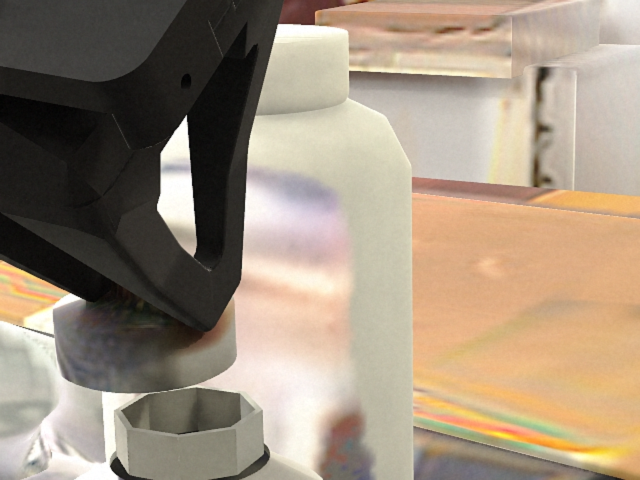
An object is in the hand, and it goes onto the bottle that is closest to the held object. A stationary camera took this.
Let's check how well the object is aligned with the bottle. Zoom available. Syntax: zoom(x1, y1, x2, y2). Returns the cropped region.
zoom(30, 110, 400, 480)
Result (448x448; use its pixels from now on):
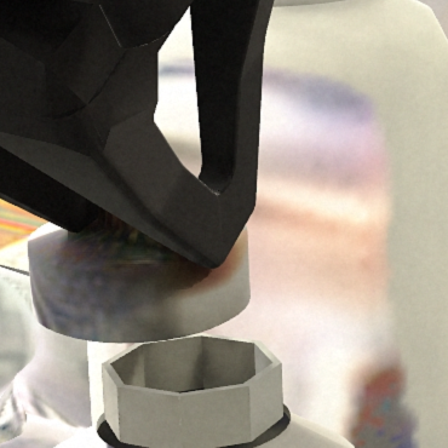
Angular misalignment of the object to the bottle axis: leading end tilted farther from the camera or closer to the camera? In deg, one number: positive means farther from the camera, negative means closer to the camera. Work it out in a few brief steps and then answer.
If it were straight, the object would be seen about 71° from end-on
It's seen about 70° from end-on
Its top leans 71 - 70 = 1° closer to the camera, so its leading end points farther from the camera
=> +1
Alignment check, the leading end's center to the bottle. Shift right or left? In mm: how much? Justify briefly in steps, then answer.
Leading end at x=142, y=305, bottle at x=191, y=362
Gap along the axis ≈ 12.3 mm
Pushed straight on, it lands at x=145, y=373
Its miss has a component of 46.0 px left
Scale that way ≈ 5.76 px/mm
Offset = 46.0 / 5.76 = 8.0 mm
=> right, 8.0 mm
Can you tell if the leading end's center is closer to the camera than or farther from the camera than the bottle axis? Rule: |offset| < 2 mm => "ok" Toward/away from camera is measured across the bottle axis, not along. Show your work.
Leading end at x=142, y=305, bottle at x=191, y=362
Gap along the axis ≈ 12.3 mm
Pushed straight on, it lands at x=145, y=373
Its miss has a component of 8.0 px closer to the camera
Scale that way ≈ 2.03 px/mm
Offset = 8.0 / 2.03 = 3.9 mm
=> closer
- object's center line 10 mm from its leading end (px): x=138, y=250
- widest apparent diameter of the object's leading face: 218 px
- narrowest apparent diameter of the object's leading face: 75 px
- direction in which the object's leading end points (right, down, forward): [0.03, 0.96, 0.27]
